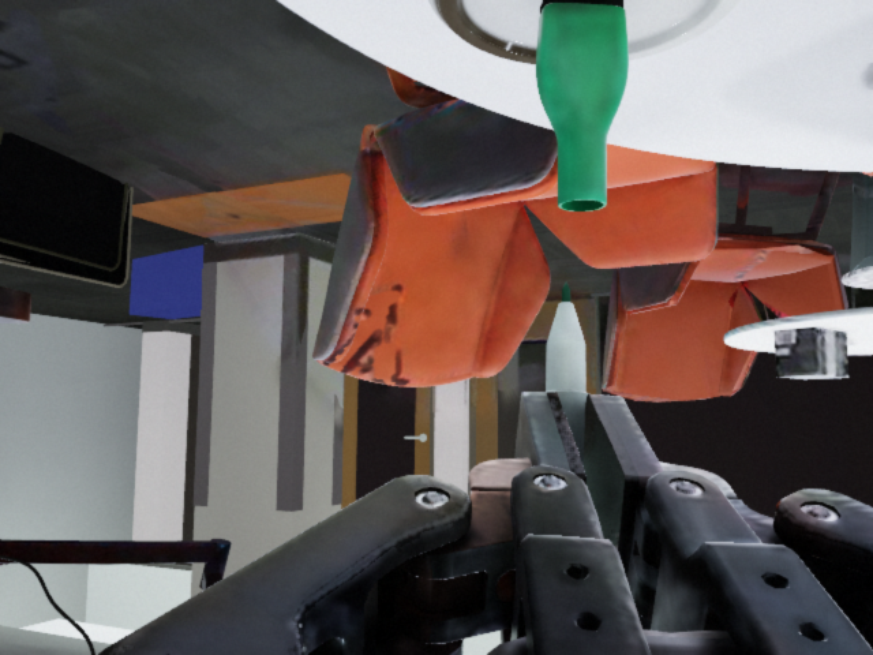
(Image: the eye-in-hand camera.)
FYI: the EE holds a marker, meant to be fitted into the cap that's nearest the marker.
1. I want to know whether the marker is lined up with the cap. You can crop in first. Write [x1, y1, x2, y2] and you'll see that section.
[410, 130, 680, 400]
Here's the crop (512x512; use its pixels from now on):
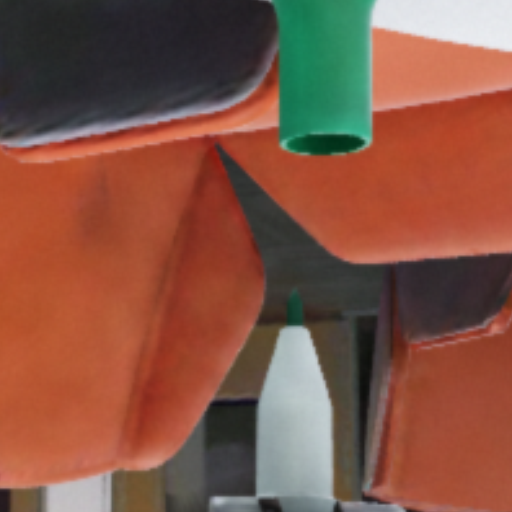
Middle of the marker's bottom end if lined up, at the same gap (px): (325, 286)
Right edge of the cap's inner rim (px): (366, 142)

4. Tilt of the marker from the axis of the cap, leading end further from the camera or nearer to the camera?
Further

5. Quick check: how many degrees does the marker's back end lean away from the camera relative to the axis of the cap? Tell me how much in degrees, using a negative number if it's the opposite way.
-5
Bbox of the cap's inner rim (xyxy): [285, 133, 366, 154]
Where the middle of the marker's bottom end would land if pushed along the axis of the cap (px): (294, 144)
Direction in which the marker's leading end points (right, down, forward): [0.04, -0.98, 0.21]

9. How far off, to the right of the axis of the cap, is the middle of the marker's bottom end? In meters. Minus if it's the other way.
-0.0035
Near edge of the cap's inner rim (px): (325, 133)
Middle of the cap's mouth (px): (325, 144)
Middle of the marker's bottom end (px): (294, 286)
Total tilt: 5 deg
